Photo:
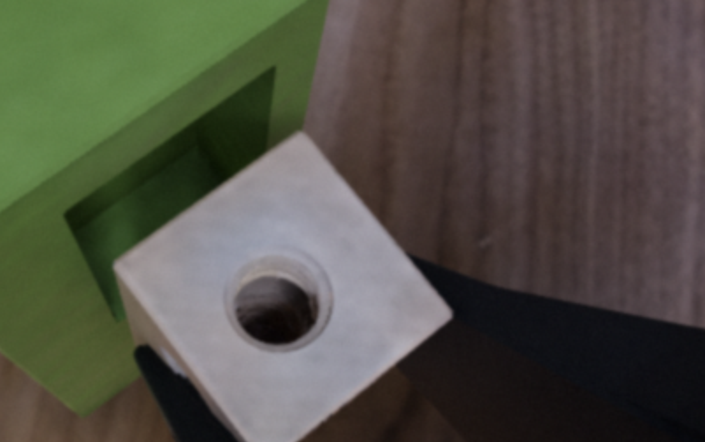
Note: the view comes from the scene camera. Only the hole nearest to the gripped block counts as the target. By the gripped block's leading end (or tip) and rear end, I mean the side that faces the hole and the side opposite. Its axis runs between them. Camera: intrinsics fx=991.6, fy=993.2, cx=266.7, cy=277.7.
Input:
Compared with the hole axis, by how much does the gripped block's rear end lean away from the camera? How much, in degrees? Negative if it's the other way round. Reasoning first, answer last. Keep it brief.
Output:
If it were straight, the gripped block would be seen about 77° from end-on
It's seen about 78° from end-on
Its rear end leans 78 - 77 = 1° farther from the camera, so its leading end points closer to the camera
Answer: +1
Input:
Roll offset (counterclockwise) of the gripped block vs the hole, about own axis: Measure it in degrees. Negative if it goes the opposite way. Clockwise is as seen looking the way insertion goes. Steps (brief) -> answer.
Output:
Across its leading end, its midline runs from [125, 316] to [280, 204]
Matched to the hole, that would run from [125, 317] to [280, 203]
So it's rolled about 2° clockwise
Answer: -2
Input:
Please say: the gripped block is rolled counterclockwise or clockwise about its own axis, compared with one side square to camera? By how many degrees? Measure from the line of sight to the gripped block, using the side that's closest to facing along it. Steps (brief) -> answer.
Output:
Across its leading end, its midline runs from [125, 316] to [280, 204]
Square to the camera, that would run from [127, 319] to [280, 199]
So it's rolled about 10° clockwise
Answer: 10° clockwise
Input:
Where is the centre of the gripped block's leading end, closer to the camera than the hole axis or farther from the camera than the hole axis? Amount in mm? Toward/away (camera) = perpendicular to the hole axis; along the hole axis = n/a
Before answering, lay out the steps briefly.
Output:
Leading end at [204, 259], hole at [181, 218]
Gap along the axis ≈ 5.7 mm
Pushed straight in, it lands at [181, 230]
Its miss has a component of 9.4 px farther from the camera
Scale that way ≈ 1.74 px/mm
Offset = 9.4 / 1.74 = 5.4 mm
Answer: 5.4 mm farther
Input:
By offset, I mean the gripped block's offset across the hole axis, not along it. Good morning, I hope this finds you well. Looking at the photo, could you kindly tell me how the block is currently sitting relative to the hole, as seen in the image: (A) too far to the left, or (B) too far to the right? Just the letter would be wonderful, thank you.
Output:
A
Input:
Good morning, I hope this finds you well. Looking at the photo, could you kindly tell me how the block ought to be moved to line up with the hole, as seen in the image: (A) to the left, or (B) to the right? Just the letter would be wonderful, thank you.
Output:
B
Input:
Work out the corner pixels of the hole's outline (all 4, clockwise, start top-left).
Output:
[62, 213], [276, 63], [257, 221], [117, 324]
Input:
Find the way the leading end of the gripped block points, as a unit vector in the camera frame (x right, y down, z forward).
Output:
[-0.62, -0.77, 0.15]
